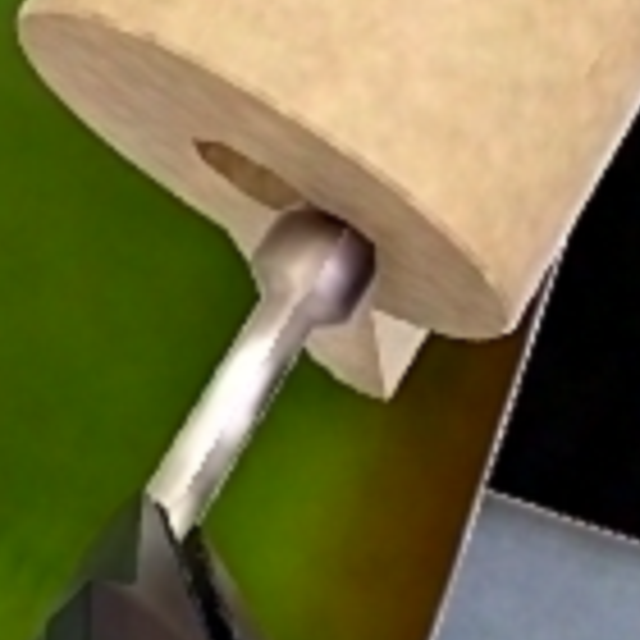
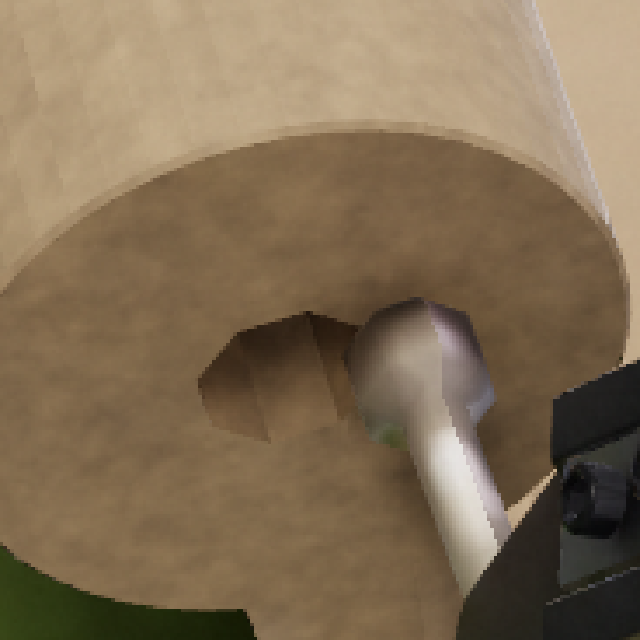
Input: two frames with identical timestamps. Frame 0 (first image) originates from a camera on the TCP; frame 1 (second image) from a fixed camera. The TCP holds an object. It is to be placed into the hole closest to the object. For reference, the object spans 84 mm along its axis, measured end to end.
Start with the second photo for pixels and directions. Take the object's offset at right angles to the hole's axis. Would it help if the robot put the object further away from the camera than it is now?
Yes
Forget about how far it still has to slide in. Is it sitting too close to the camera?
Yes
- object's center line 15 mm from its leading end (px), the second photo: [454, 472]
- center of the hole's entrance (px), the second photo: [288, 377]
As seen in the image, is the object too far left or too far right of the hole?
Too far right
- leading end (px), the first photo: [336, 231]
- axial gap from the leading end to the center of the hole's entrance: 0.8 mm
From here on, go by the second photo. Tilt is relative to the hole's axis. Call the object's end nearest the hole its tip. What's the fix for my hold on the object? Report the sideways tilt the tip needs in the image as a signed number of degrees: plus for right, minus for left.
2°
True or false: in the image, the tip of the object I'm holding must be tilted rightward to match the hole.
True
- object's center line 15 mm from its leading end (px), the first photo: [254, 368]
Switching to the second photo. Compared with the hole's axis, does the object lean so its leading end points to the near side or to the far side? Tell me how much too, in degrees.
4° to the far side
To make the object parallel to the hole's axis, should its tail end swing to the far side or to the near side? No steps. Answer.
far side
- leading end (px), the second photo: [405, 340]
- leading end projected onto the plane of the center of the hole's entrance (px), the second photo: [403, 332]
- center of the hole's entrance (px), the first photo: [257, 182]
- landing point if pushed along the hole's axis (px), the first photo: [341, 224]
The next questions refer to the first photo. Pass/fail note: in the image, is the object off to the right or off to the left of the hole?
Off to the right
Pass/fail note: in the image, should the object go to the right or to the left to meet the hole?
To the left
